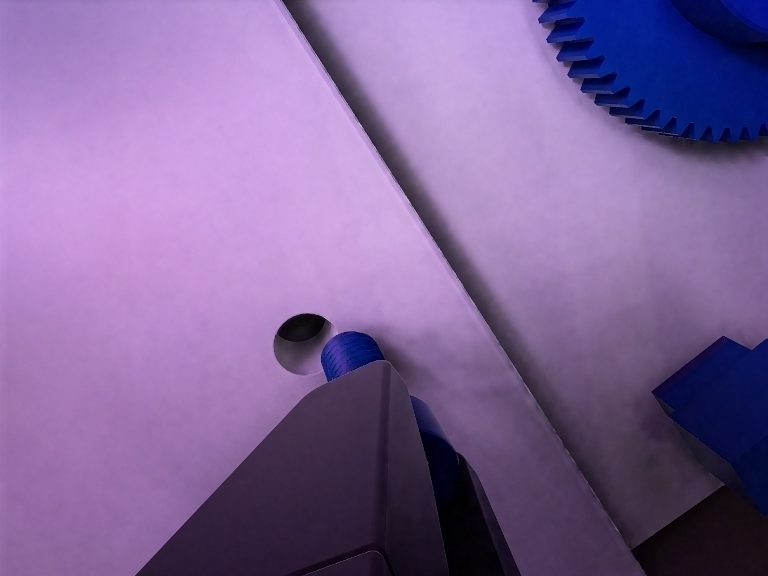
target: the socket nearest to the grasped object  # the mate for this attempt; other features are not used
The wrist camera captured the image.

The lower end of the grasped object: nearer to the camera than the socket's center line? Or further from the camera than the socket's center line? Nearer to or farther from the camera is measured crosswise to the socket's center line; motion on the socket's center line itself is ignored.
further
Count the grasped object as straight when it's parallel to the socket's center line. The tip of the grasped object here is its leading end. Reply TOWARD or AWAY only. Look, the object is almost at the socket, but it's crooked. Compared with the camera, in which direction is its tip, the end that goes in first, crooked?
TOWARD
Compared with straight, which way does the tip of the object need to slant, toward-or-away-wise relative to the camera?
Away from the camera
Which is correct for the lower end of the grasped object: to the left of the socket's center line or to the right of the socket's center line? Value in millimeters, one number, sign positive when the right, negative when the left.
5.0
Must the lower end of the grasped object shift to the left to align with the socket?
yes
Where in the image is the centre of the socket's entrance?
[306, 345]
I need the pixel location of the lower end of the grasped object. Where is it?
[349, 355]
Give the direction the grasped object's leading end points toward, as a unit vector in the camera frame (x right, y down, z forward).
[-0.25, -0.38, 0.89]
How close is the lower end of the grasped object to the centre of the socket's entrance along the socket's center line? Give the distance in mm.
2.3 mm
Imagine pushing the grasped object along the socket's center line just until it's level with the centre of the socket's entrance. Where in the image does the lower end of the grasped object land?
[347, 349]
